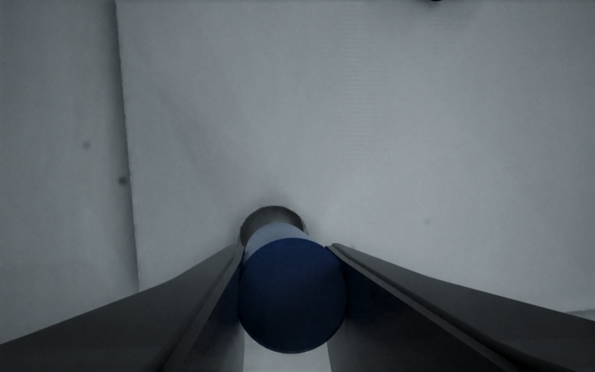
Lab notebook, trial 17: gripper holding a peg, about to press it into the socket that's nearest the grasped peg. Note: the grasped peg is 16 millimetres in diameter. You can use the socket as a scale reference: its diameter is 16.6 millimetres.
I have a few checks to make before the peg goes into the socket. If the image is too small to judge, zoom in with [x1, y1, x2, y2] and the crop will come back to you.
[140, 150, 350, 360]
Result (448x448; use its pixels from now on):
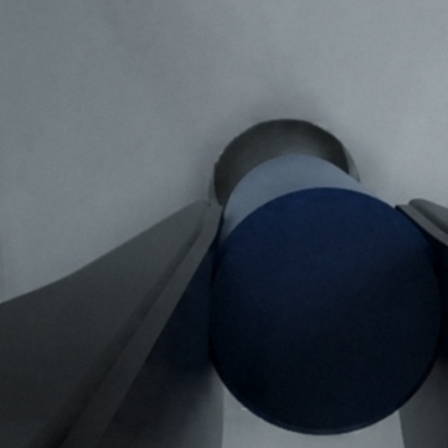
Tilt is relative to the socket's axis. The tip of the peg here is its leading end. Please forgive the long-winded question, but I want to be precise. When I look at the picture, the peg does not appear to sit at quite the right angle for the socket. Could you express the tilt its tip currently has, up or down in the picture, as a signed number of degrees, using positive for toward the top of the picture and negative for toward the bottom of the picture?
-3°
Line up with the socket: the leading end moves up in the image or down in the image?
Up
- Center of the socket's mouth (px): (285, 194)
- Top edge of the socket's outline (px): (285, 119)
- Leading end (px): (296, 227)
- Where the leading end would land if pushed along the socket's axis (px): (295, 223)
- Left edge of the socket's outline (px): (208, 195)
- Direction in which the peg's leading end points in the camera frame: [-0.07, 0.03, 1.00]
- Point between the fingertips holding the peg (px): (300, 240)
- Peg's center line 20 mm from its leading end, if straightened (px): (304, 264)
